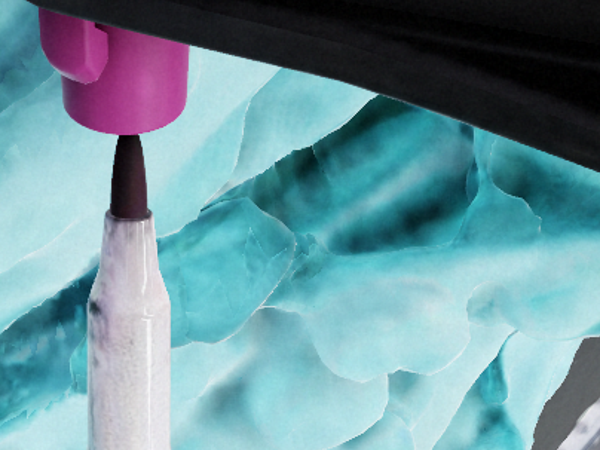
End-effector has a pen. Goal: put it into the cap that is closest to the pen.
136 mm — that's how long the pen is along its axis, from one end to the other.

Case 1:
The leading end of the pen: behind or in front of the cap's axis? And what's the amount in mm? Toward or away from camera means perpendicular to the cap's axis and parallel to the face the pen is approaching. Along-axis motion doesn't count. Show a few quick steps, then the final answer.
Leading end at (129, 130), cap at (124, 102)
Gap along the axis ≈ 2.7 mm
Pushed straight in, it lands at (129, 102)
Its miss has a component of 0.3 px toward the viewer
Scale that way ≈ 6.26 px/mm
Offset = 0.3 / 6.26 = 0.0 mm
Answer: 0.0 mm

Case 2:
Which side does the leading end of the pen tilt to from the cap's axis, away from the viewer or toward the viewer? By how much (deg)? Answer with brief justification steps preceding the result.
Leading end at (129, 130)
20 mm back along its center line: (128, 337)
If it were straight, that would be at (129, 307)
The difference has a component of 35.7 px toward the viewer
At about 6.61 px/mm, that's 35.7 / 6.61 = 5.4 mm
Its rear end leans asin(5.4 / 20) = 16° that way, so its leading end points away from the viewer
Answer: Away, 16 degrees
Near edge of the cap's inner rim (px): (124, 131)
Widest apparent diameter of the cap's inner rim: 104 px
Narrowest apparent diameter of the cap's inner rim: 56 px
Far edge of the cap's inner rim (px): (124, 74)
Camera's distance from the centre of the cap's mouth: 11.3 cm
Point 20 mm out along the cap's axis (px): (125, 286)
